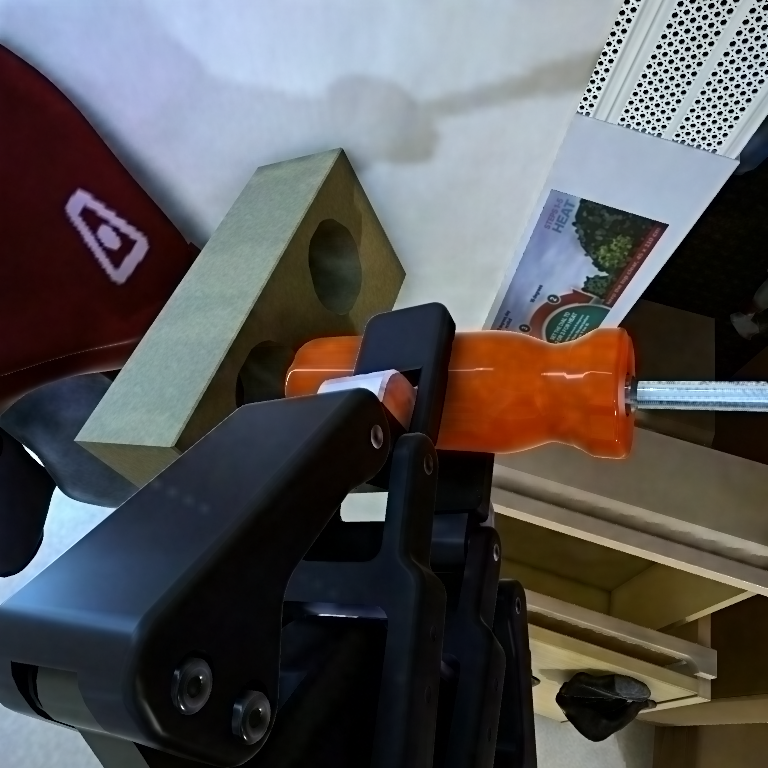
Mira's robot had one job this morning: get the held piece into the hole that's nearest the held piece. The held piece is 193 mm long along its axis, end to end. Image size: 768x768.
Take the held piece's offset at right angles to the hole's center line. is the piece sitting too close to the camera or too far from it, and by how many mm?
too far from the camera, 8.1 mm
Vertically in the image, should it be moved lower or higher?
Lower
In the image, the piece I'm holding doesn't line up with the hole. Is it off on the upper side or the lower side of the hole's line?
upper
